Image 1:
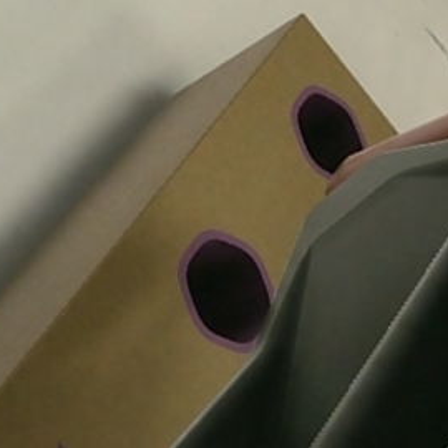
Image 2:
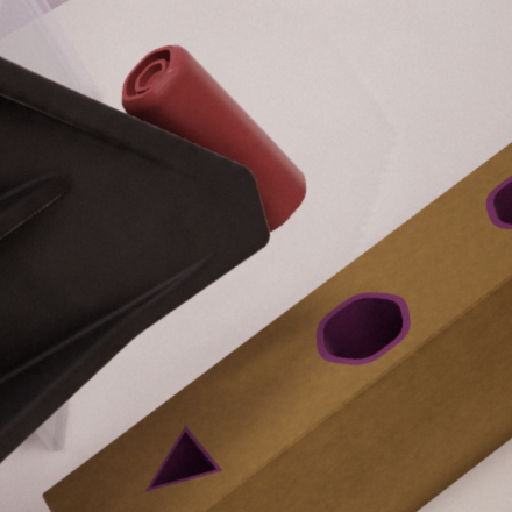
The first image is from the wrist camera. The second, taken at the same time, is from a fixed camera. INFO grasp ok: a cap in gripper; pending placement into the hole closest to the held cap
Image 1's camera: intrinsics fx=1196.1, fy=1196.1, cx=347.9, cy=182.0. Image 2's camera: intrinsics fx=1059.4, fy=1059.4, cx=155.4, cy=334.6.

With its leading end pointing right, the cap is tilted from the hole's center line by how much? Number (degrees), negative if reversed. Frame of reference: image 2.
14

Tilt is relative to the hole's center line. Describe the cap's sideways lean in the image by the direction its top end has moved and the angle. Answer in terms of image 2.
Left, 14°

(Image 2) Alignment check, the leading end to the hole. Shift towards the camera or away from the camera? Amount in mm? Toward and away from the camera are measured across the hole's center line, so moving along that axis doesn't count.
towards, 2.2 mm

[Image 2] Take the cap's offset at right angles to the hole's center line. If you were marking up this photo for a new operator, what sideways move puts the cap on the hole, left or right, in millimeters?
Right, 3.7 mm

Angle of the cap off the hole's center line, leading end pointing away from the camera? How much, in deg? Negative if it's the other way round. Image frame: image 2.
1
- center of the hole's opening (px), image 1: (229, 290)
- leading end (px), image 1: (369, 209)
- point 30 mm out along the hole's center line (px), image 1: (398, 212)
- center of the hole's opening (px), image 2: (362, 327)
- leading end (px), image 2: (274, 203)
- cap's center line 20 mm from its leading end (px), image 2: (194, 121)
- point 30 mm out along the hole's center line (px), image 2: (297, 195)
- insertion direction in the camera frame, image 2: [0.44, 0.67, 0.60]
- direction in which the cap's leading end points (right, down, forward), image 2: [0.64, 0.53, 0.56]
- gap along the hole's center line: 29.2 mm
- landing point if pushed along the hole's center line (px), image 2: (338, 329)
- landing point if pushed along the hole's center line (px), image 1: (204, 287)

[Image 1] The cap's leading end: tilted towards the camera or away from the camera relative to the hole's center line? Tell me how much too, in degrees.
away, 14 degrees

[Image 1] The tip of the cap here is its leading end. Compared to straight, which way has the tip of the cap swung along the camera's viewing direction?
Away from the camera
